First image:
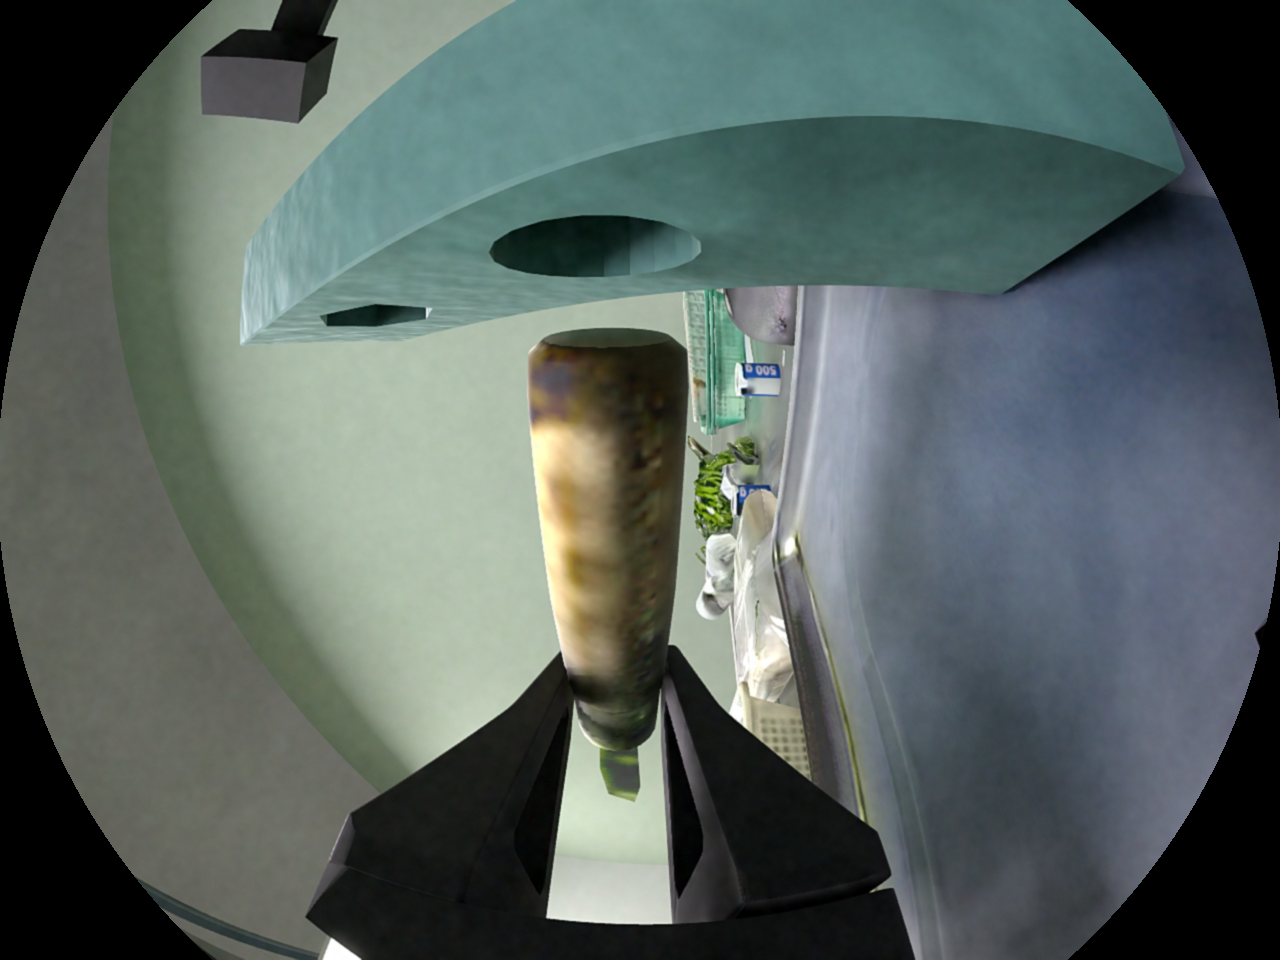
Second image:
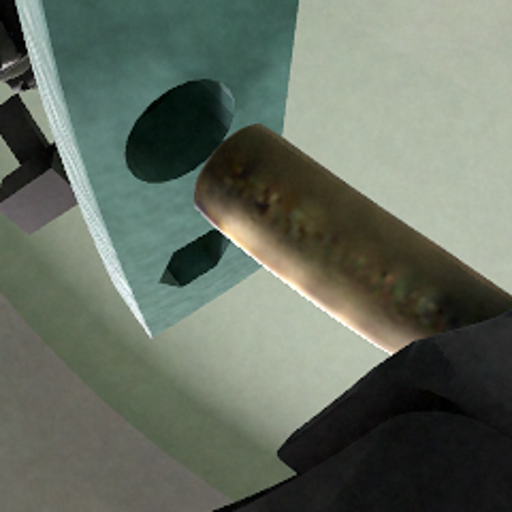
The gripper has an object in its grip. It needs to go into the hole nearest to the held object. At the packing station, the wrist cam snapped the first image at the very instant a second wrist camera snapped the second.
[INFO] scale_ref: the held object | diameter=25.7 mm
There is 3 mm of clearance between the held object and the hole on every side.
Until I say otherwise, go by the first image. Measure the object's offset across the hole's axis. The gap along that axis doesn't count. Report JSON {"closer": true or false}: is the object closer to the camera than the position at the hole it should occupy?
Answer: {"closer": false}
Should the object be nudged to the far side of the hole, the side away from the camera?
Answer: No
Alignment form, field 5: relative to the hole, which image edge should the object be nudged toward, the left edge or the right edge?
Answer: Left edge
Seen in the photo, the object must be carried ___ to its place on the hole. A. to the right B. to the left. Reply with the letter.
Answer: B
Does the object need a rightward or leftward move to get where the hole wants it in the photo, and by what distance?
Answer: Leftward, 1.7 mm
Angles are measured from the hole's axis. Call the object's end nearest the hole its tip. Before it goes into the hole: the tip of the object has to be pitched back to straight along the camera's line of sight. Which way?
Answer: Away from the lens
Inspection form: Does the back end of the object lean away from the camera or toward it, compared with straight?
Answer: The back end leans 15.2° away from the camera.
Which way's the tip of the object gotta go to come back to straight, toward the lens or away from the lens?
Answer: Away
